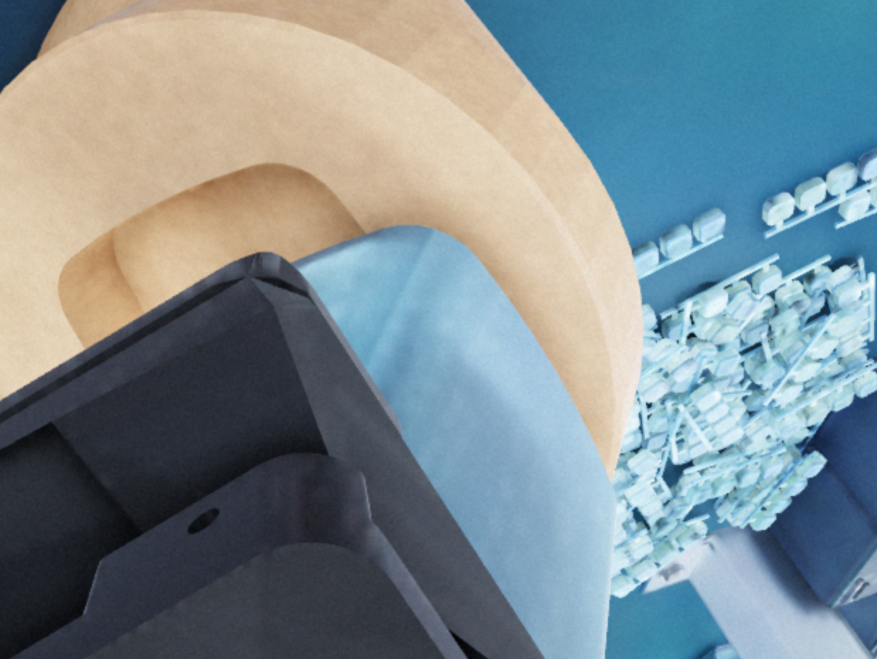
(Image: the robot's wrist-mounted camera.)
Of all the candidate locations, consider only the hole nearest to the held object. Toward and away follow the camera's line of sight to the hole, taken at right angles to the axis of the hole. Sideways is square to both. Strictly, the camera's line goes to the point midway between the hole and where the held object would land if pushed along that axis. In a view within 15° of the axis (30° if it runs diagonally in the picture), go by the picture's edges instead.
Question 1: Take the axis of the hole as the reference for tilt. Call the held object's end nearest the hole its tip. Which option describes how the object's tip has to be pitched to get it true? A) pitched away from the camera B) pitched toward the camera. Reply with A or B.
B
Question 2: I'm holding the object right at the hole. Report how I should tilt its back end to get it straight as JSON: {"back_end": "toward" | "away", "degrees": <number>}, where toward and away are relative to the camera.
{"back_end": "away", "degrees": 7}
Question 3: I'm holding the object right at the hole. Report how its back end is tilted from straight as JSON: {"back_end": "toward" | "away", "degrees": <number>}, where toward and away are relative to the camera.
{"back_end": "toward", "degrees": 7}
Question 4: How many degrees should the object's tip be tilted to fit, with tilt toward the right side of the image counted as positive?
3°
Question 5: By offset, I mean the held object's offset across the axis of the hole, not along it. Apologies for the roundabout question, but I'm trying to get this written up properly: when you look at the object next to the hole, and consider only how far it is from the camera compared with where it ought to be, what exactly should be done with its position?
Move it farther from the camera
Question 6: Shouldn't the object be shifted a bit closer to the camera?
No
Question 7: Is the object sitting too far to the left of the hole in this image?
No
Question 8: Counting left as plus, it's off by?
-26.0 mm
